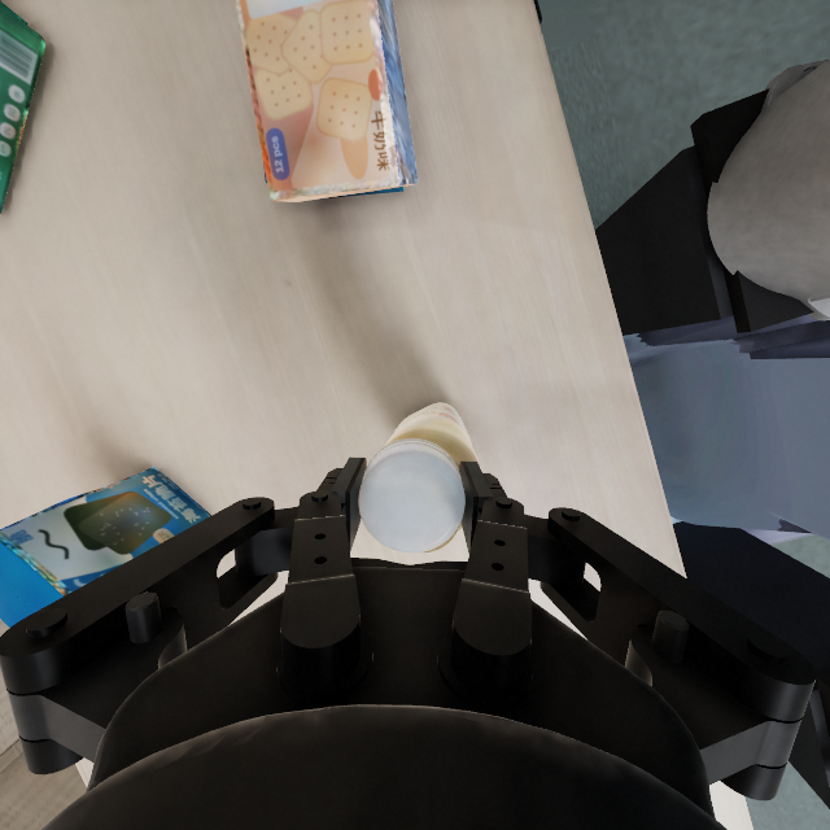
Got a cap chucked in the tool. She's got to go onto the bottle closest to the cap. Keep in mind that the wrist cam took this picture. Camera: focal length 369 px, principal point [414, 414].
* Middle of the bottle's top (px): [420, 515]
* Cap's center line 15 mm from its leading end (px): [411, 499]
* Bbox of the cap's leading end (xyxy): [363, 437, 461, 532]
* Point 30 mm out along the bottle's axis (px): [414, 548]
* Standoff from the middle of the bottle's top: 8.1 mm
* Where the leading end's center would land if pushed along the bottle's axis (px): [413, 479]
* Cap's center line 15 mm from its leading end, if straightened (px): [408, 498]
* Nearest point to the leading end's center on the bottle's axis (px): [419, 523]

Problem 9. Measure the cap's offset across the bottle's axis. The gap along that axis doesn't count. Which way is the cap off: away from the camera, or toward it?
toward

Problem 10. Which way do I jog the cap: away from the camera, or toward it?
away
